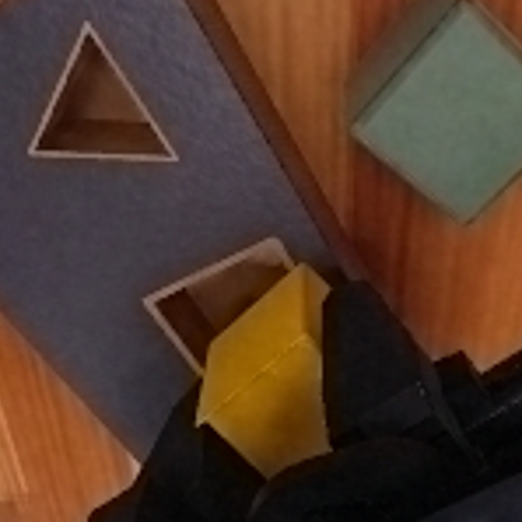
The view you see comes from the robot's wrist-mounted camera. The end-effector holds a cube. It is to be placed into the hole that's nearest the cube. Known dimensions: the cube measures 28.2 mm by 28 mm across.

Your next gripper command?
Swing the cube's tail end 5° away from the camera, pivoting on its leading end. Roll it 16° clockwise, as seen from its tail end. Move the cube 1.18 cm left and 0.10 cm towards the camera. Then slide it straight in.
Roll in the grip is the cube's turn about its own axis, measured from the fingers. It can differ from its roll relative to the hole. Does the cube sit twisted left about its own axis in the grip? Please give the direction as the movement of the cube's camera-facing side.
yes
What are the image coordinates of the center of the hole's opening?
(246, 326)
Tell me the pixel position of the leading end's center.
(301, 344)
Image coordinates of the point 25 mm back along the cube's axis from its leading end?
(302, 414)
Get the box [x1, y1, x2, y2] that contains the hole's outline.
[151, 245, 337, 397]
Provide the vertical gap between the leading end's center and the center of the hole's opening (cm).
0.40 cm
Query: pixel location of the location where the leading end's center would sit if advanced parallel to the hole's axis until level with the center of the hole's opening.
(301, 334)
